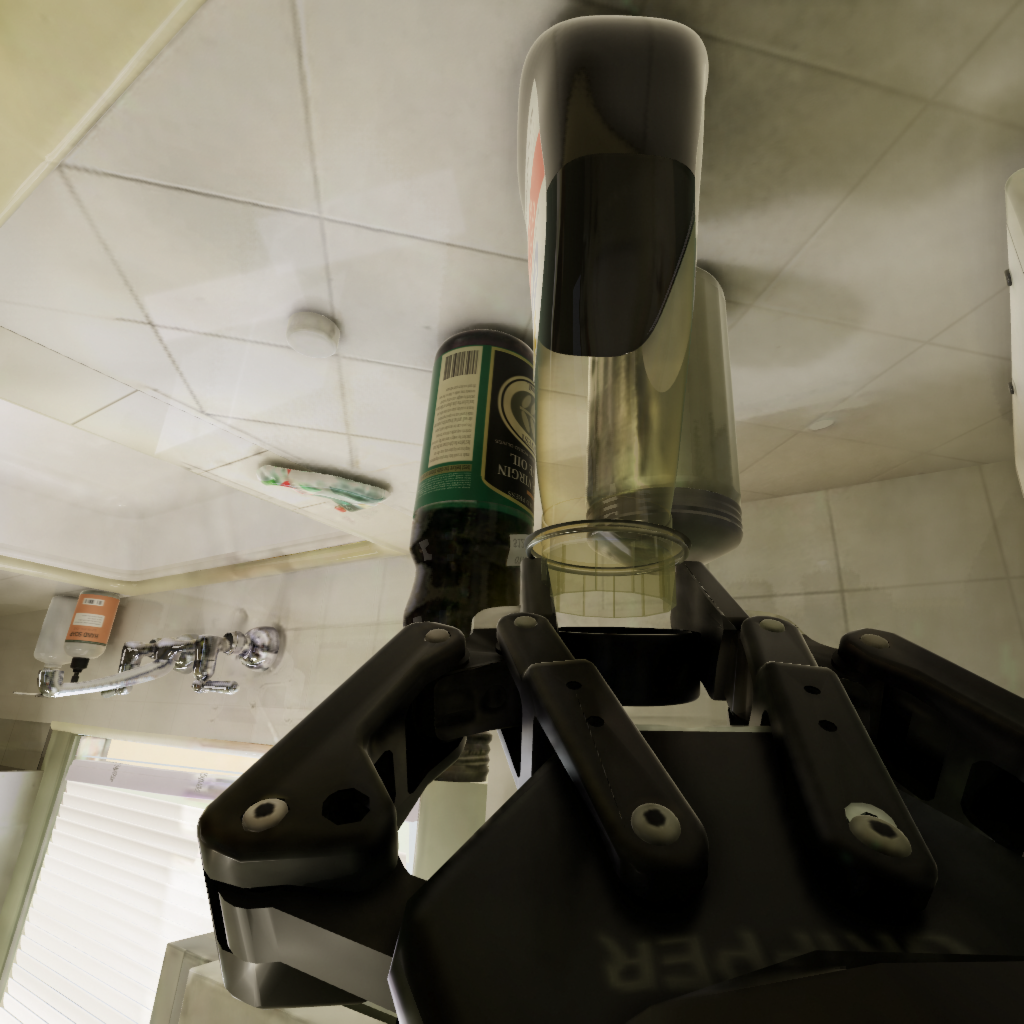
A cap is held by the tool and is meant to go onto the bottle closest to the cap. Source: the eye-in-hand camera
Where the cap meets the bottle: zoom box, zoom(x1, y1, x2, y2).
zoom(500, 490, 820, 810)
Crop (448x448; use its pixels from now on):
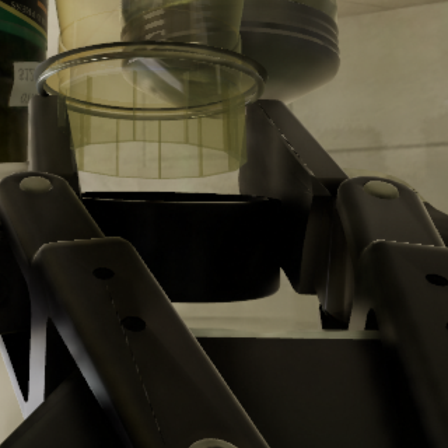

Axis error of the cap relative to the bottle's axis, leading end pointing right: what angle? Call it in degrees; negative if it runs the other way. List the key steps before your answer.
Leading end at (166, 195)
10 mm back along its center line: (167, 250)
If it were straight, that would be at (167, 250)
The difference has a component of 0.0 px left
At about 5.56 px/mm, that's 0.0 / 5.56 = 0.0 mm
Its rear end leans asin(0.0 / 10) = 0° that way
Answer: 0

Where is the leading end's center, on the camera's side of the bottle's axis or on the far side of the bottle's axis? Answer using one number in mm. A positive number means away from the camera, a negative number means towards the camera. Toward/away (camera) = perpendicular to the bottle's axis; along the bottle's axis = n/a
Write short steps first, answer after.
Leading end at (166, 195), bottle at (148, 161)
Gap along the axis ≈ 5.3 mm
Pushed straight on, it lands at (166, 167)
Its miss has a component of 5.1 px away from the camera
Scale that way ≈ 1.1 px/mm
Offset = 5.1 / 1.1 = 4.6 mm
Answer: 4.6

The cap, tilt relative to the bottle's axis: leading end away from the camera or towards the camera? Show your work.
If it were straight, the cap would be seen about 80° from end-on
It's seen about 93° from end-on
Its rear end leans 93 - 80 = 13° away from the camera, so its leading end points towards the camera
Answer: Towards
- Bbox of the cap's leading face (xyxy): [57, 190, 280, 202]
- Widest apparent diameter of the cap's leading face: 223 px
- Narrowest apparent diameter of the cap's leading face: 11 px
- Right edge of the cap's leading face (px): (280, 198)
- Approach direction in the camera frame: [0.05, -0.93, 0.35]
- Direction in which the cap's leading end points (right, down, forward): [0.02, -0.99, 0.15]
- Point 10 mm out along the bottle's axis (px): (148, 217)
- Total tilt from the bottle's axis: 12 degrees
